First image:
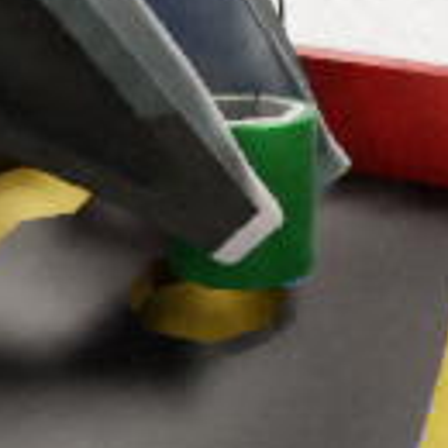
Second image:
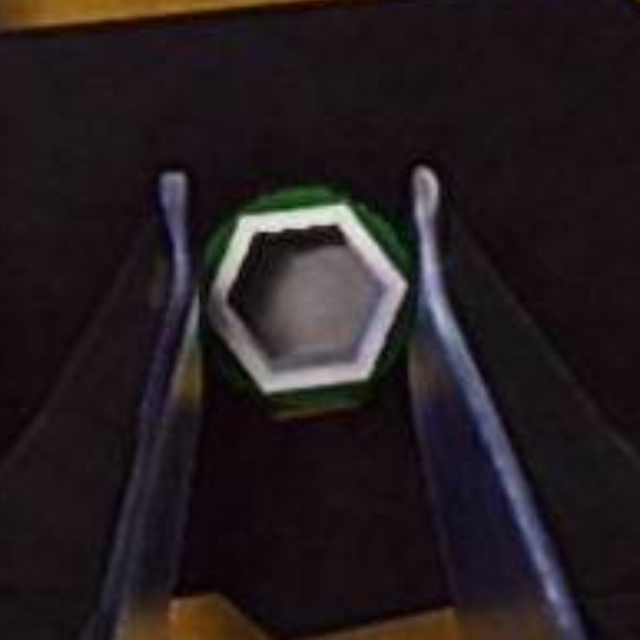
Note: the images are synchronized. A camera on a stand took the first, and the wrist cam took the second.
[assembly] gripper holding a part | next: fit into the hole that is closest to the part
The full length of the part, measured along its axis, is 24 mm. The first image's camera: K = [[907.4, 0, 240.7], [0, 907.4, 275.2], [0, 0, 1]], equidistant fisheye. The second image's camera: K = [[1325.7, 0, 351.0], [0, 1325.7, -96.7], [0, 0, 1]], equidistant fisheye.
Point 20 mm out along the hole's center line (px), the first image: (204, 178)
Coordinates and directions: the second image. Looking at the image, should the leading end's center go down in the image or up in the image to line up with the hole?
Down
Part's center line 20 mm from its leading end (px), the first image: (241, 135)
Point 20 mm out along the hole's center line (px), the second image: (343, 322)
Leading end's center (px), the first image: (241, 262)
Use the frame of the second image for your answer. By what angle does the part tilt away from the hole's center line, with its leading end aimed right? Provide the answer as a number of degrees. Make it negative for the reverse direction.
9
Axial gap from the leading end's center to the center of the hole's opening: 5.7 mm
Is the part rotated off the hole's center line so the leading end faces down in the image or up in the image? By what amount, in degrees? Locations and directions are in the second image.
Up, 5°
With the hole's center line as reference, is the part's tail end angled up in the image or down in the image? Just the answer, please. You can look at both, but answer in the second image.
Down
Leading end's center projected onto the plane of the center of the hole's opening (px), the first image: (241, 292)
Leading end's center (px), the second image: (295, 273)
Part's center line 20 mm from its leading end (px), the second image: (303, 294)
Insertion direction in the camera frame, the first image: [0.00, 0.83, 0.56]
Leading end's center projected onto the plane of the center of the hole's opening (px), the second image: (285, 273)
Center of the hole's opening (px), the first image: (206, 291)
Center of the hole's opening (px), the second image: (303, 314)
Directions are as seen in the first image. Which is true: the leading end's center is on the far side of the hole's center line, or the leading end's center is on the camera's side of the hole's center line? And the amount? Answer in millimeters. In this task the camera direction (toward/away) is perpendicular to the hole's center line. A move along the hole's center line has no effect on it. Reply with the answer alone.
Camera's side, 0.6 mm
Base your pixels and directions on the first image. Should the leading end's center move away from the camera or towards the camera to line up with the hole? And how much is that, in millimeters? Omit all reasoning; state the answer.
Away, 0.6 mm
